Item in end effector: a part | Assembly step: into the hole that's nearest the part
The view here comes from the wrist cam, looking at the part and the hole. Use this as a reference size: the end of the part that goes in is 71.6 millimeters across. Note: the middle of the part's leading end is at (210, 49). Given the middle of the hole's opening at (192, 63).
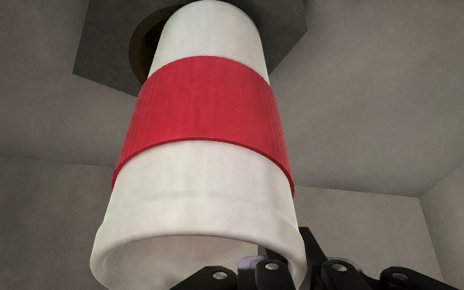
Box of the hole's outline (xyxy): [138, 14, 245, 101]
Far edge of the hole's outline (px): (191, 101)
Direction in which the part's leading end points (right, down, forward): [0.02, -0.82, 0.58]
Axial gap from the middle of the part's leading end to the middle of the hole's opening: 3.7 mm
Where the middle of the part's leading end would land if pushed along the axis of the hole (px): (210, 45)
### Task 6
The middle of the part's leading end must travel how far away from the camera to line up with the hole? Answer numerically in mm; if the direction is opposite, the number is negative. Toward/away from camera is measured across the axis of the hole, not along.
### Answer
16.2
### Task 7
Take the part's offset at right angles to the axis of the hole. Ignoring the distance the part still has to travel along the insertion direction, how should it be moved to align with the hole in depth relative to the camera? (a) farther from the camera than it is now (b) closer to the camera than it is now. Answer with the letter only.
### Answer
a
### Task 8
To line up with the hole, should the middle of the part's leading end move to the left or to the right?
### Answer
Left
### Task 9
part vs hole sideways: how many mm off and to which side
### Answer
12.0 mm, right
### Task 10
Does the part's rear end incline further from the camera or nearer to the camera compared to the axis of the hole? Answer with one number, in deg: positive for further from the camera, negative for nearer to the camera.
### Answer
-4.2
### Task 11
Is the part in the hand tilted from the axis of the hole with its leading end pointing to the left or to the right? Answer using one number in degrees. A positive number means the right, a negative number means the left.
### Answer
0.4
